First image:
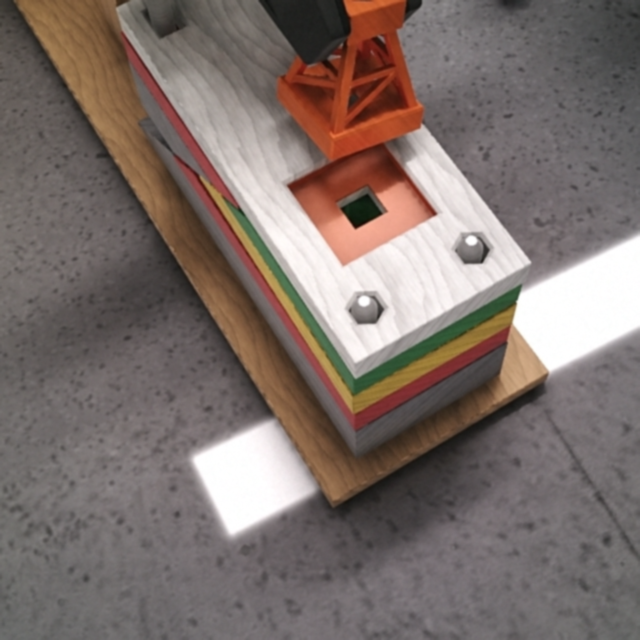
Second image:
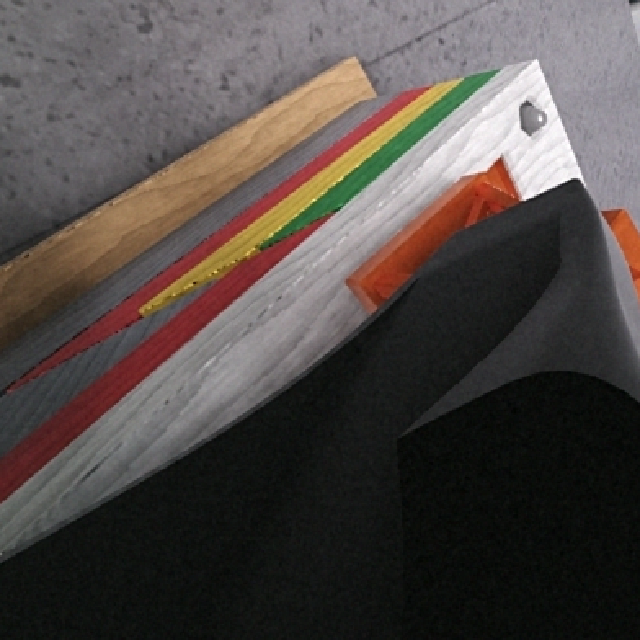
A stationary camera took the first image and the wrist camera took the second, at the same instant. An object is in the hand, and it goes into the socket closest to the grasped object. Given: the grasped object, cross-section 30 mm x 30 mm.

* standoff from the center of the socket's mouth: 7.4 mm
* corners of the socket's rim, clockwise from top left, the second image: [506, 150], [551, 251], [489, 347], [426, 237]
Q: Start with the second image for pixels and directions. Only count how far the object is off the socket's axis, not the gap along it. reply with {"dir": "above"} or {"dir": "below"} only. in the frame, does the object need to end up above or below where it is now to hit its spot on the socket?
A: {"dir": "above"}
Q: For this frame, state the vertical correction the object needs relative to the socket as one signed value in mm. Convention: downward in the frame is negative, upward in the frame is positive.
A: +9.1 mm
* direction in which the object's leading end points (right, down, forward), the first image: [-0.06, 0.64, 0.76]
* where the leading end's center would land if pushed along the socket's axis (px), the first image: [348, 129]
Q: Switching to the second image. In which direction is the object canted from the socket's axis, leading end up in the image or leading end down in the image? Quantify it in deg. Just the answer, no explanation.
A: down, 2°
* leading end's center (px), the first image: [348, 114]
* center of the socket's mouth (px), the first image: [361, 197]
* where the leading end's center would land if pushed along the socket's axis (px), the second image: [426, 282]
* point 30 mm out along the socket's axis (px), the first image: [360, 136]
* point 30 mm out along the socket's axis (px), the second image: [618, 253]
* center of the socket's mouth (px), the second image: [498, 245]
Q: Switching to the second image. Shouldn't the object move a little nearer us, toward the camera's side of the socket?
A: No
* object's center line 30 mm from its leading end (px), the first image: [357, 25]
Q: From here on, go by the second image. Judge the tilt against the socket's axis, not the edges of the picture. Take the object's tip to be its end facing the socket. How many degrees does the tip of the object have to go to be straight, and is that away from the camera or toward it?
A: 16°, toward the camera
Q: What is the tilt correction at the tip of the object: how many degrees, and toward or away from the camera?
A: 16° toward the camera
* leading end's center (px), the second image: [453, 286]
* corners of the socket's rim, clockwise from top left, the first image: [283, 182], [379, 131], [441, 212], [342, 267]
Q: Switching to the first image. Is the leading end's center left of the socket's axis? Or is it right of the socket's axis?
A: left
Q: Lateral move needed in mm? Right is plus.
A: 3.1 mm
